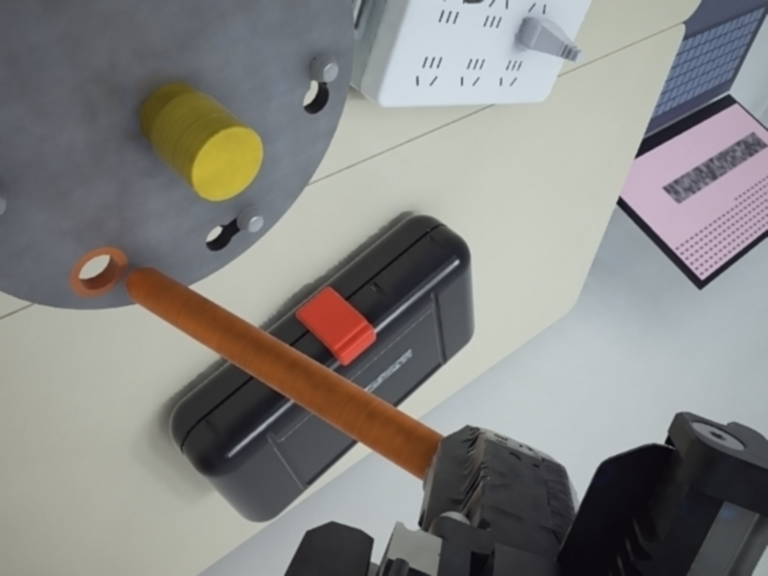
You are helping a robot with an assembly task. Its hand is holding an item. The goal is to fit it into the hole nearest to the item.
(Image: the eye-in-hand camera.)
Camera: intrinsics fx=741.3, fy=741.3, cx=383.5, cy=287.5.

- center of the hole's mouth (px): (99, 272)
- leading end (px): (136, 280)
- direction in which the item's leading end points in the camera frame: [-0.80, -0.40, 0.44]
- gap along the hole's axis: 4.5 mm
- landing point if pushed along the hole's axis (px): (129, 272)

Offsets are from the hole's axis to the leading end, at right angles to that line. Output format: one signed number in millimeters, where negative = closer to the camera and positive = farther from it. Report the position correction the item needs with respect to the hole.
-7.7

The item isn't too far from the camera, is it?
Yes, it is.

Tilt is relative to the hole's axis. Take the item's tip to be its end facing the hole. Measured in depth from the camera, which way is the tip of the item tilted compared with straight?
Away from the camera

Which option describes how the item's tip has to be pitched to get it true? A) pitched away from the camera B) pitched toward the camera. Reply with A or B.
B

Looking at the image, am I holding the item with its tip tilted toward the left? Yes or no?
Yes

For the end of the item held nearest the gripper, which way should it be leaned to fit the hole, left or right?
left
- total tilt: 12.8°
